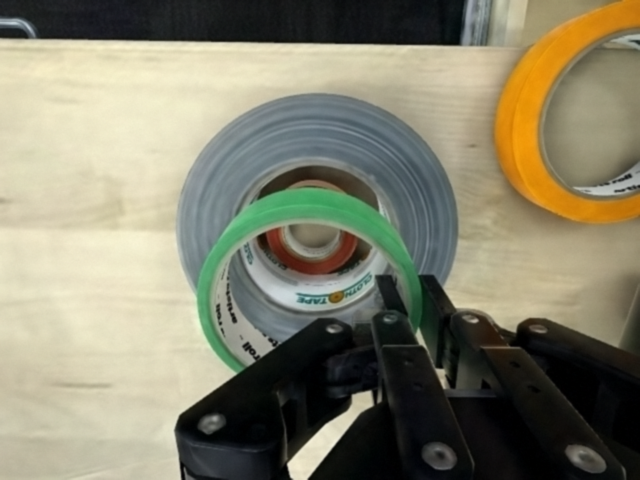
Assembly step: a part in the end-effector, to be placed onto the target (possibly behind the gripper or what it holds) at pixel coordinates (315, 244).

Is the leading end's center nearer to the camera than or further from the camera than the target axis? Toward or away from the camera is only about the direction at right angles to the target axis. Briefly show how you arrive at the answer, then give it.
Leading end at (311, 281), target at (315, 244)
Gap along the axis ≈ 17.6 mm
Pushed straight on, it lands at (313, 267)
Its miss has a component of 23.2 px further from the camera
Scale that way ≈ 1.87 px/mm
Offset = 23.2 / 1.87 = 12.4 mm
So: Further
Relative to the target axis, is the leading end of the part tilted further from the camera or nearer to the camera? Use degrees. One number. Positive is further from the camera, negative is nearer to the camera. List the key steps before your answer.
If it were straight, the part would be seen about 25° from end-on
It's seen about 29° from end-on
Its back end leans 29 - 25 = 4° further from the camera, so its leading end points nearer to the camera
So: -4
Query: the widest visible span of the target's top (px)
283
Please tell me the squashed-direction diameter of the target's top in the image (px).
268
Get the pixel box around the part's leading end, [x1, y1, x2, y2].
[213, 187, 410, 360]
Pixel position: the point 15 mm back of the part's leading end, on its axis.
(309, 298)
